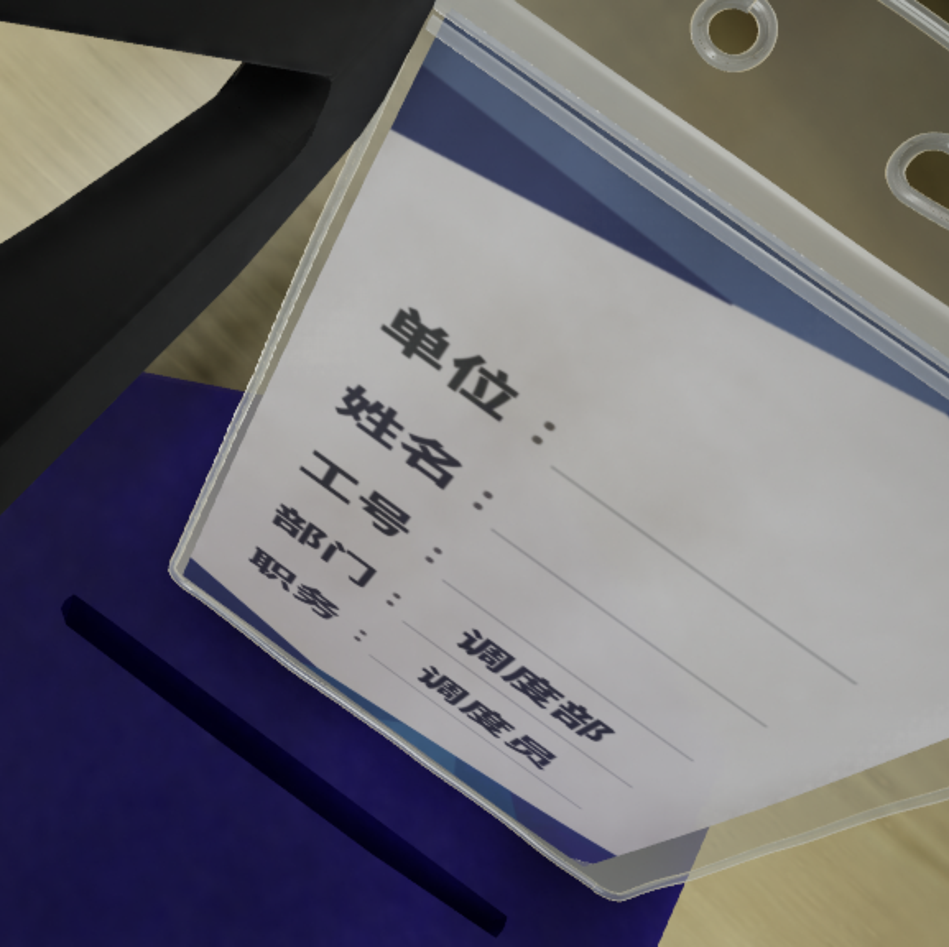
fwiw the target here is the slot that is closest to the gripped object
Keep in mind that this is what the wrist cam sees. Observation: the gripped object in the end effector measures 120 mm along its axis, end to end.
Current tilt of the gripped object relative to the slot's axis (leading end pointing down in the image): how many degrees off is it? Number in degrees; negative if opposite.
+1

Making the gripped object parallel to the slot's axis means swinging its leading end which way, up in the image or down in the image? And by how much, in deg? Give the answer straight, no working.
Up, 1°

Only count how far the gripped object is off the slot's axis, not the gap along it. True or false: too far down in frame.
False

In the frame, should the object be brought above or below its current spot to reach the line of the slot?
Below

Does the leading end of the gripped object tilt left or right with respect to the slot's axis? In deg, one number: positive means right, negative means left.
0
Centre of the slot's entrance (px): (280, 767)
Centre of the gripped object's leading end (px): (385, 736)
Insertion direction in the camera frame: [-0.29, 0.43, 0.86]

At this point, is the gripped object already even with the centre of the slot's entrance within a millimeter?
No
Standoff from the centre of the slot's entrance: 14 mm
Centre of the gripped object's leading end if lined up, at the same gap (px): (307, 743)
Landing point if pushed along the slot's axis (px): (353, 760)
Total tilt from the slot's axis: 1°
